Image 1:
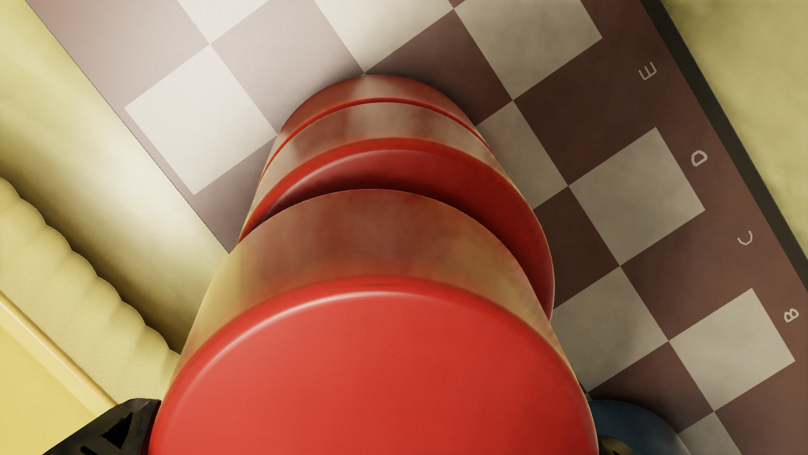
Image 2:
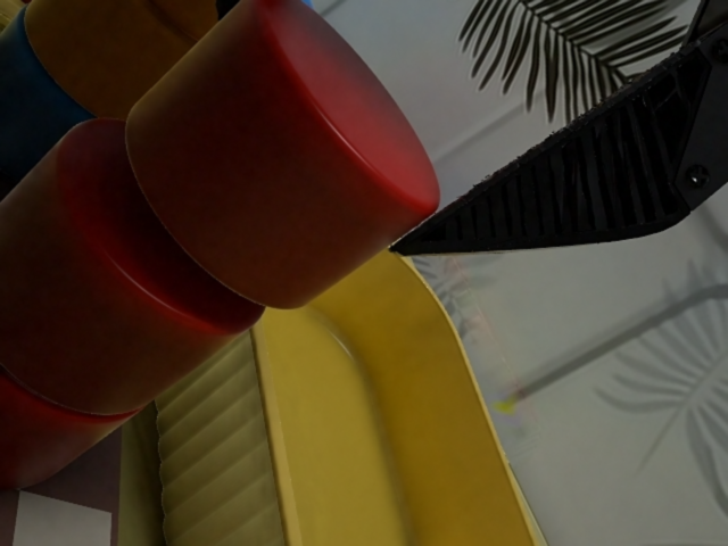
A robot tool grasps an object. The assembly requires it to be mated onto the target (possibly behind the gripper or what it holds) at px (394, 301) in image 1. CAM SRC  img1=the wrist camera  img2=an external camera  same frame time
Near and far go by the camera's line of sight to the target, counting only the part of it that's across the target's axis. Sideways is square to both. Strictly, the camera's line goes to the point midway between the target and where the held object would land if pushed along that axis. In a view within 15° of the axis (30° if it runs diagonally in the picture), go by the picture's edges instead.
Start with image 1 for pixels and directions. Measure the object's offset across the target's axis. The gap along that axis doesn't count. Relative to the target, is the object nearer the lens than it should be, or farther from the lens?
Farther
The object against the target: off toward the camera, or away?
away
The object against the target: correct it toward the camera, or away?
toward the camera
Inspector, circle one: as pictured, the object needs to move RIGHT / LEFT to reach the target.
Right
